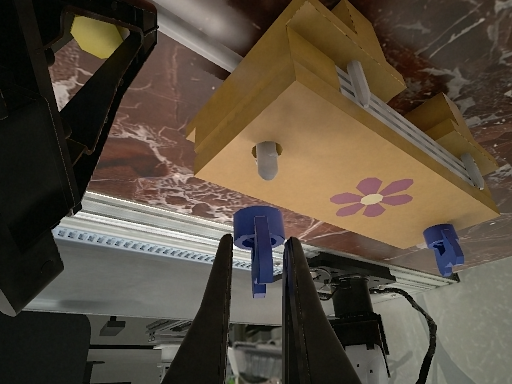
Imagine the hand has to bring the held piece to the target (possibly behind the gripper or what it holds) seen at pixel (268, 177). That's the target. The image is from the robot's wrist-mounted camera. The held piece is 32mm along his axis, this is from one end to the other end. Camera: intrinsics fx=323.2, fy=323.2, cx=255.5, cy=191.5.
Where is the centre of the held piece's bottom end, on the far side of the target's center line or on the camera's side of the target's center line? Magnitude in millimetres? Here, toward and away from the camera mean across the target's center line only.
Far side, 4.0 mm
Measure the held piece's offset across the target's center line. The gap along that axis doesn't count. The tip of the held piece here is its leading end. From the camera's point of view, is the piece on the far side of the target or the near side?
The far side
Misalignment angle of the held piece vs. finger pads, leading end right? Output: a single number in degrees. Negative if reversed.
-3
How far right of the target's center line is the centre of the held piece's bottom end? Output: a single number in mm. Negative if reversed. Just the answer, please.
-6.0
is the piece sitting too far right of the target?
no
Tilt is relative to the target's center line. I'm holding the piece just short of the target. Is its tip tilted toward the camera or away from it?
Toward the camera.
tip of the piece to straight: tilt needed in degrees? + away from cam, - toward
+3°
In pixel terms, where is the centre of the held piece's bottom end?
[257, 215]
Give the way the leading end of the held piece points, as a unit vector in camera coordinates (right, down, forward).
[-0.05, -0.89, 0.46]
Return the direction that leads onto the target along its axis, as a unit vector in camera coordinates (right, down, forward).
[-0.05, -0.86, 0.51]
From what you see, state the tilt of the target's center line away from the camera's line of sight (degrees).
57°
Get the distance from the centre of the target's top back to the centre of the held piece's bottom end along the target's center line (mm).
16.2 mm
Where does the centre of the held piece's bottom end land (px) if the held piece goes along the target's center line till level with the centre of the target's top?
[255, 183]
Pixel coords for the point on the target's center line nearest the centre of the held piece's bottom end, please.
[271, 209]
